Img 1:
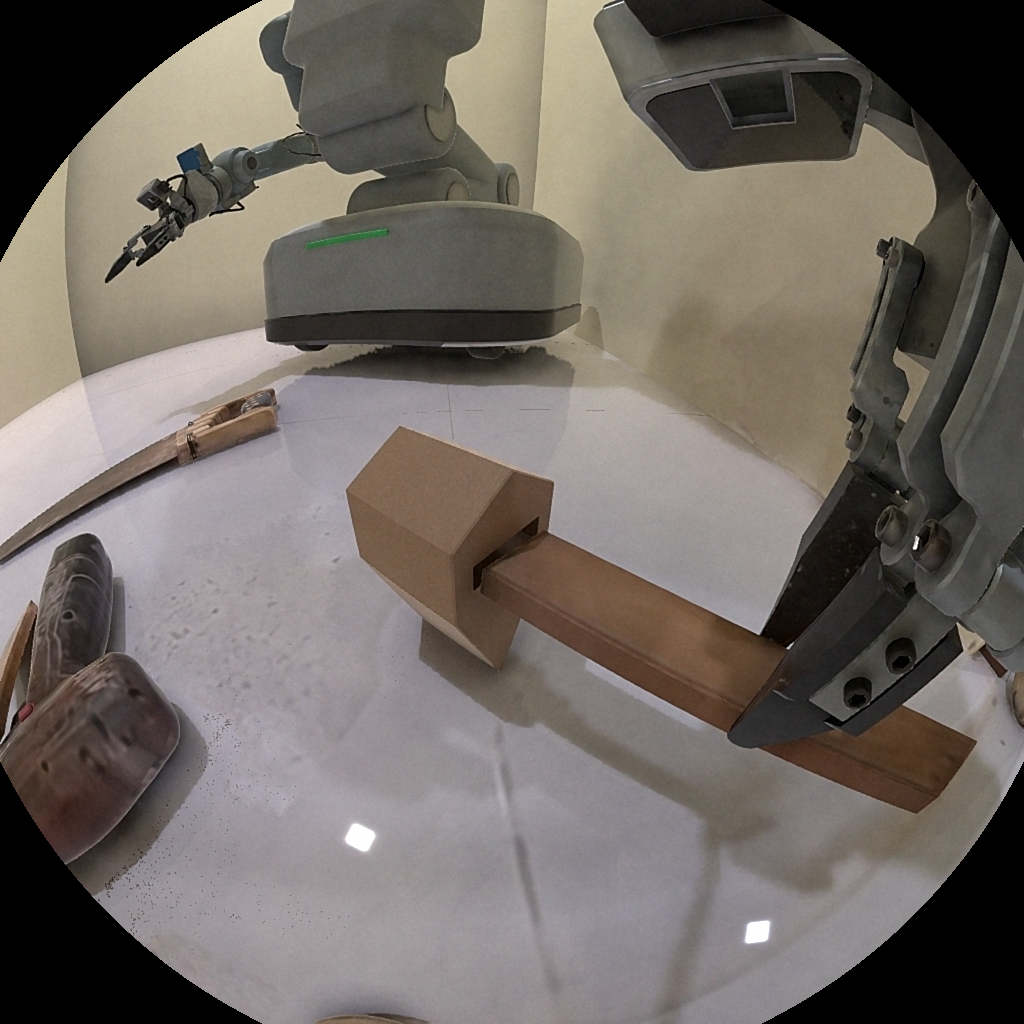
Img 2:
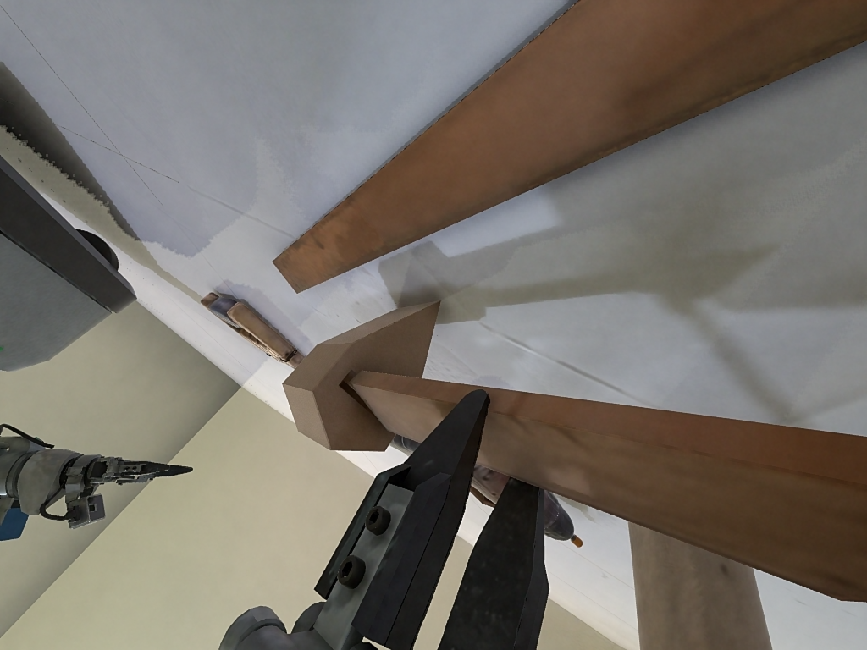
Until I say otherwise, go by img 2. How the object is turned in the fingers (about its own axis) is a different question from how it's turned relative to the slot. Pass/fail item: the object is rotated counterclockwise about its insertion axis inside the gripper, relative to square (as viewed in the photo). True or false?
False
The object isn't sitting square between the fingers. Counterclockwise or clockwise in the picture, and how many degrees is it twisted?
Clockwise, 8.8°
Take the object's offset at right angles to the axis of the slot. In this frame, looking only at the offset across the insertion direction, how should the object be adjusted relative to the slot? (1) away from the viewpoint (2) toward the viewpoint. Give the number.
2
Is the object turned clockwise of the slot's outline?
Yes.
